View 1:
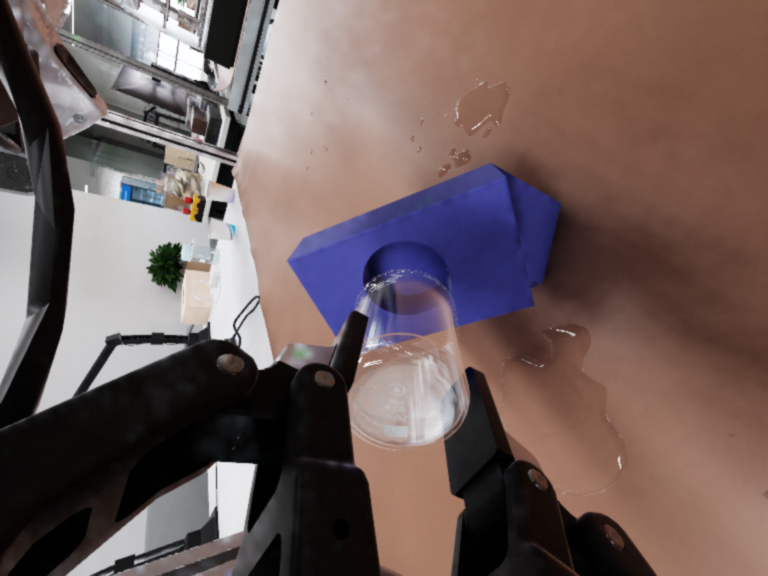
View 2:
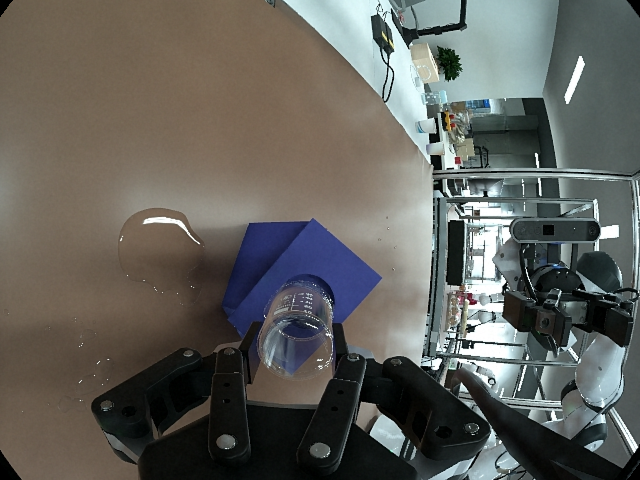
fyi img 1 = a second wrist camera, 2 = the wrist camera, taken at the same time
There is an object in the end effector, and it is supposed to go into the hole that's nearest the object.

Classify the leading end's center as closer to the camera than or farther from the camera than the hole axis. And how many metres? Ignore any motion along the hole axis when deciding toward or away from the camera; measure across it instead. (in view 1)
0.0002 m closer

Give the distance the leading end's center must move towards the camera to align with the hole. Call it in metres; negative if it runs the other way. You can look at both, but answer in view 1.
-0.0002

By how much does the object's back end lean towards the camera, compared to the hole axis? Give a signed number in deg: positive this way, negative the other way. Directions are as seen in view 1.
9

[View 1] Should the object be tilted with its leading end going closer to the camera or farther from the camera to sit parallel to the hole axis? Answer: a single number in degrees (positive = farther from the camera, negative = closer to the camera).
-9
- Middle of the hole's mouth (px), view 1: (408, 282)
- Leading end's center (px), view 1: (407, 317)
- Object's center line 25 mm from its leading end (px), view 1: (407, 346)
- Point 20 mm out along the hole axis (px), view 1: (408, 302)
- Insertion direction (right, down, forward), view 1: [0.07, -0.53, 0.84]
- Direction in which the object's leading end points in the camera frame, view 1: [0.08, -0.40, 0.91]
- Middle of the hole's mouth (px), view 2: (303, 301)
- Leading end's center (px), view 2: (298, 311)
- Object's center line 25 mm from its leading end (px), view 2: (296, 325)
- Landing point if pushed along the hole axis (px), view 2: (303, 301)
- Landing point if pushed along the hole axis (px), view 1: (408, 282)
